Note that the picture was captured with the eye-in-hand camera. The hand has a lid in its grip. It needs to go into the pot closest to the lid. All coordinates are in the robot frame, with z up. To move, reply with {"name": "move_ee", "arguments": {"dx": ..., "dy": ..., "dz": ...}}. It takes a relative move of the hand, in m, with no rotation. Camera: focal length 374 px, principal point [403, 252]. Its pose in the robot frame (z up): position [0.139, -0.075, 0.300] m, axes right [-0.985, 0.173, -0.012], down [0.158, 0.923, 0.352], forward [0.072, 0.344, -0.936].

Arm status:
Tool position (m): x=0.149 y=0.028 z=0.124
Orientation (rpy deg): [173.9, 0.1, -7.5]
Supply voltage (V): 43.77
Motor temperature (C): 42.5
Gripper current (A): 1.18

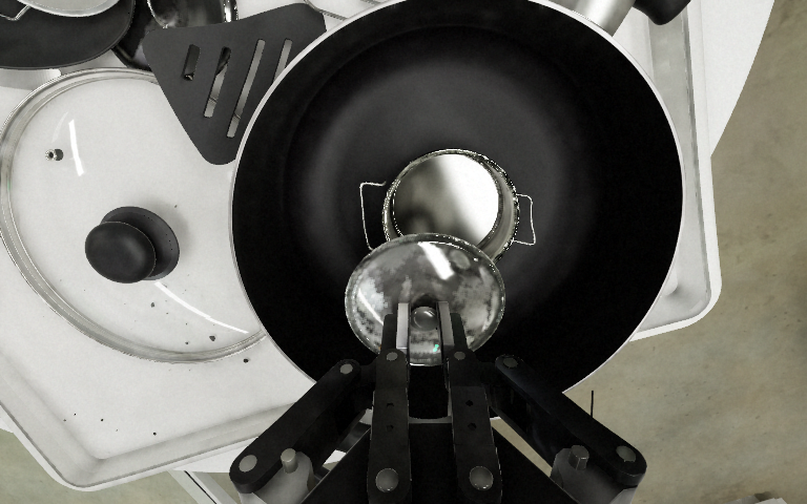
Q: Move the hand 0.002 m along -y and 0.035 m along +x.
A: {"name": "move_ee", "arguments": {"dx": 0.035, "dy": -0.002, "dz": 0.000}}
